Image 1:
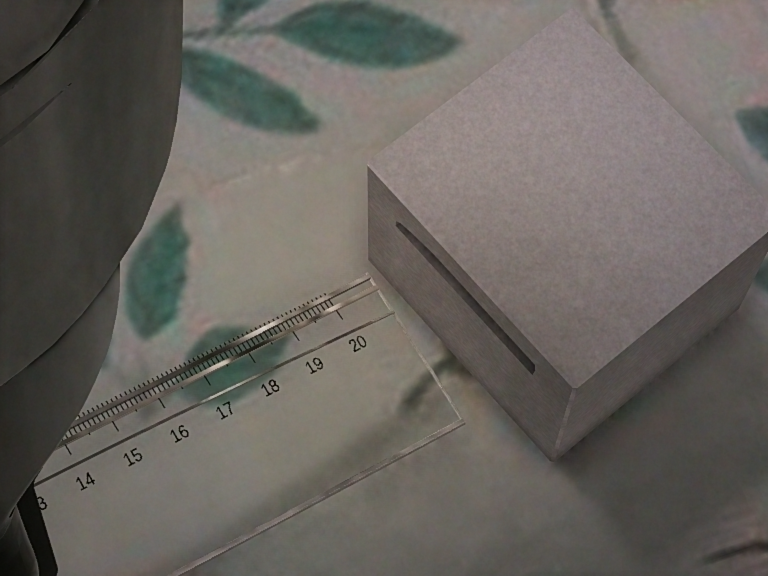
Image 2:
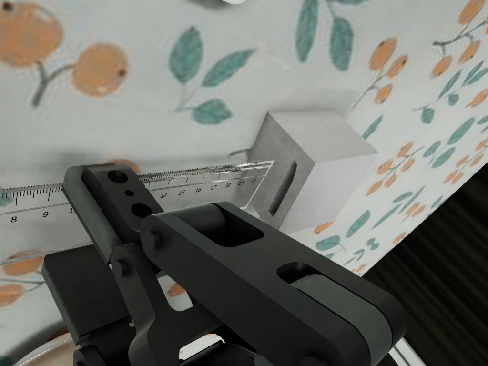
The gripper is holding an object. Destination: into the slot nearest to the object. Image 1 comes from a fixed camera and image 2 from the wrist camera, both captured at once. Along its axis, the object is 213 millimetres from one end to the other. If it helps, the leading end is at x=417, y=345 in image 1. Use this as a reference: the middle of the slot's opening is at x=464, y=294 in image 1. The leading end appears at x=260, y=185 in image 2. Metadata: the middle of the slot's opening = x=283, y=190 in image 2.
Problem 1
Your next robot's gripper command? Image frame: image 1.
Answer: Swing the object's rear end 10° toward the bottom of the picture and 5° away from the viewer, pivoting on its leading end. Move the object 2.3 mm toward the top of the picture and 6.9 mm toward the viewer. Then push it straight in.
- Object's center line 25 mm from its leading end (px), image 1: x=308, y=402
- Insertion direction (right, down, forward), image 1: [0.77, -0.59, 0.24]
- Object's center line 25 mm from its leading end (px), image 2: x=229, y=190
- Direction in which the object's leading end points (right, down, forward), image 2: [0.68, -0.11, 0.72]
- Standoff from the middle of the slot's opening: 12.2 mm
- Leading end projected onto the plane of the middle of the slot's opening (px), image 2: x=276, y=182
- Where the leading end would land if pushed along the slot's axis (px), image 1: x=464, y=309
